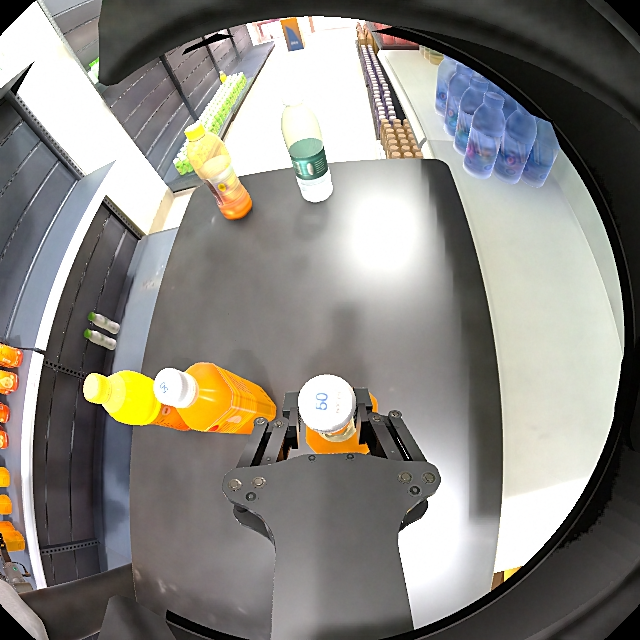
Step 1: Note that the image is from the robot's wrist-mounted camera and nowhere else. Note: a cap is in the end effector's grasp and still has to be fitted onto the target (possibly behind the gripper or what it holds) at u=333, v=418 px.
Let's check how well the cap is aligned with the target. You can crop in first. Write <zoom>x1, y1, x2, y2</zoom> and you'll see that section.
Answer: <zoom>260, 360, 360, 460</zoom>
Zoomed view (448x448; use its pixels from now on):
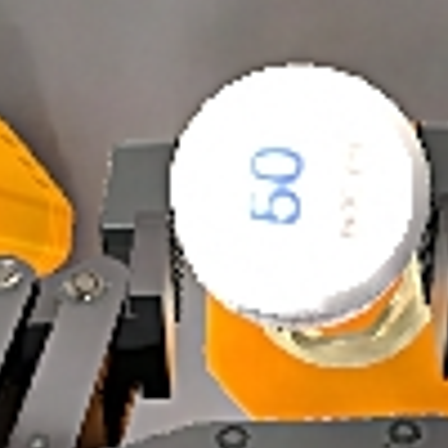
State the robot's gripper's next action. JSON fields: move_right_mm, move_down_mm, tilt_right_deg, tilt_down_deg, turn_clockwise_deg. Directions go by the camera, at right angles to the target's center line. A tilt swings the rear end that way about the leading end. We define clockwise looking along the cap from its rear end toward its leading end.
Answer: {"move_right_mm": 1.0, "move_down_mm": 5.7, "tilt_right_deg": -9, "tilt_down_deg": 4, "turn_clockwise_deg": 0}
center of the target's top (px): [329, 263]
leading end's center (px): [298, 213]
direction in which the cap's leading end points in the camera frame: [0.01, 0.44, 0.90]
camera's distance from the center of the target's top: 20.7 cm
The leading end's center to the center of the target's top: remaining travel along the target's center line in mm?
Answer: Unclear when looking along the axis: roughly 12 to 34 mm. A side view would help.
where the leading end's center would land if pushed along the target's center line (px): [322, 227]
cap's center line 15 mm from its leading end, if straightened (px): [280, 202]
